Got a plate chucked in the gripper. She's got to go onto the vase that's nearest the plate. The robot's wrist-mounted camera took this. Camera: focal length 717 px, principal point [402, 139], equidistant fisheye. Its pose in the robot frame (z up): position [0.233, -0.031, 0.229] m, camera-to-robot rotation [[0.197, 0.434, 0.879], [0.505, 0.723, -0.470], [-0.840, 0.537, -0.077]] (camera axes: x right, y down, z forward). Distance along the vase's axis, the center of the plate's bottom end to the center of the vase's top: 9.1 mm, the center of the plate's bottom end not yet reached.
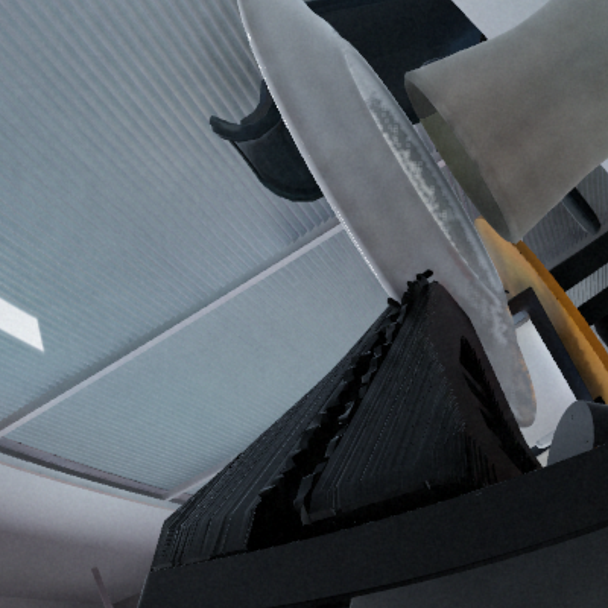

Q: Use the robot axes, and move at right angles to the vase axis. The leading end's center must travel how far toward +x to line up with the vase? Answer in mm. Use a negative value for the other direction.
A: -0.1
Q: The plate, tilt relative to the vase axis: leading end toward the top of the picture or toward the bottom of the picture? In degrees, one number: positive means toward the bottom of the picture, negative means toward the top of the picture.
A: 1
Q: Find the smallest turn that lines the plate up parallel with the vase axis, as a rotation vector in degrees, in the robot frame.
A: [-5, -9, 0]
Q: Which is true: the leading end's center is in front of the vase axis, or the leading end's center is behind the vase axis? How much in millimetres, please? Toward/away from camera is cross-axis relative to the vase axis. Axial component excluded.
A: Can't tell exactly from this view: probably between 3.0 mm in front and 12.0 mm behind. A closer look or another angle would help.
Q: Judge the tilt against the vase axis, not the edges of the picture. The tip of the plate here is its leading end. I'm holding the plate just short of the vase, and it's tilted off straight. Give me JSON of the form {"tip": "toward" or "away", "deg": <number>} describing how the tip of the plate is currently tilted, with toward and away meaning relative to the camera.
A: {"tip": "toward", "deg": 10}
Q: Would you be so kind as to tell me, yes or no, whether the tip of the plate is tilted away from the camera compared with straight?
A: No
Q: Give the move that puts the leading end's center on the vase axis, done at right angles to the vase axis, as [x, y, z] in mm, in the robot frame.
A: [-0.1, 2.9, 0.0]
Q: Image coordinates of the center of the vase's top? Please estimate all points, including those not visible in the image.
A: [457, 160]
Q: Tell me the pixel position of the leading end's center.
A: [426, 170]
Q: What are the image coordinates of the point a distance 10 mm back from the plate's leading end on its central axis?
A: [397, 188]
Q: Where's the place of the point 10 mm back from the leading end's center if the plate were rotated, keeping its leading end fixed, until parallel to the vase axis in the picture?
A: [397, 188]
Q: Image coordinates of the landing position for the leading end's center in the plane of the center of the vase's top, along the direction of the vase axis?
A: [452, 153]
